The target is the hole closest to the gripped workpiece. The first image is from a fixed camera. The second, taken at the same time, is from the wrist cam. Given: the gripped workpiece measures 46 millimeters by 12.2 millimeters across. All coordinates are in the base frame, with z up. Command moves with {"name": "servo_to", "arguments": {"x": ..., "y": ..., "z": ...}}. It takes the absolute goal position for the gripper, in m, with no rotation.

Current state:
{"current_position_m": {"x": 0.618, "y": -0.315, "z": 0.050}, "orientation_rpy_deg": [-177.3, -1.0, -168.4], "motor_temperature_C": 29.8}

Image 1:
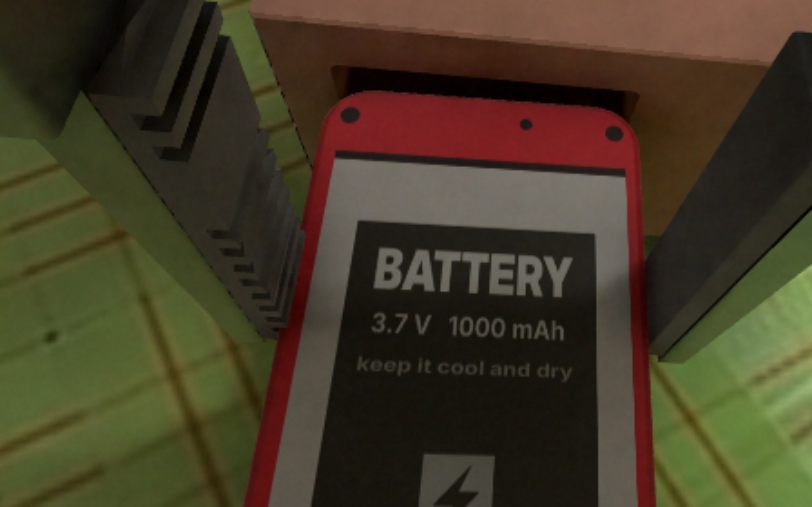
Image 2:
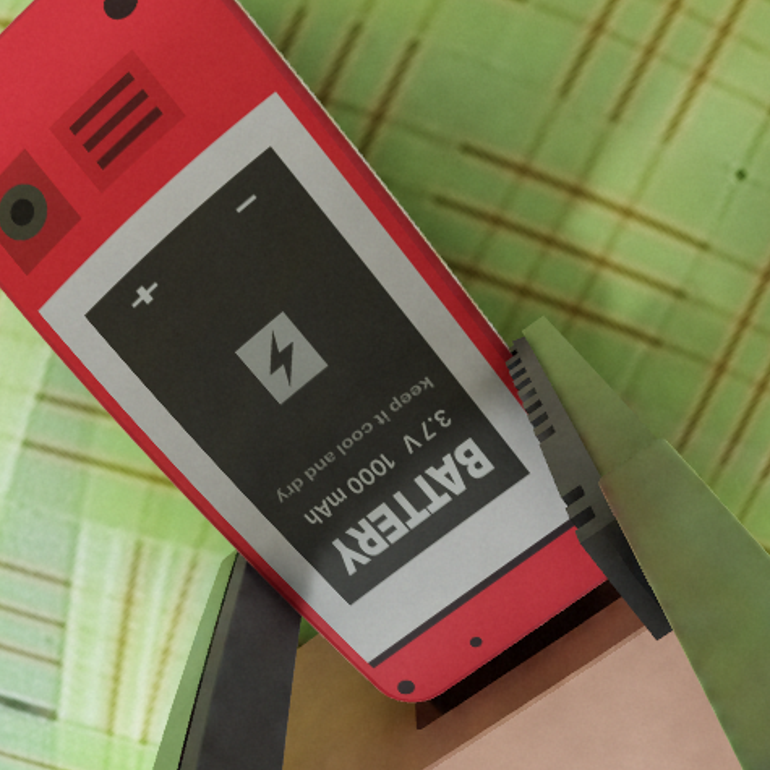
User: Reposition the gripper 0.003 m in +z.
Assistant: {"name": "servo_to", "arguments": {"x": 0.618, "y": -0.315, "z": 0.053}}
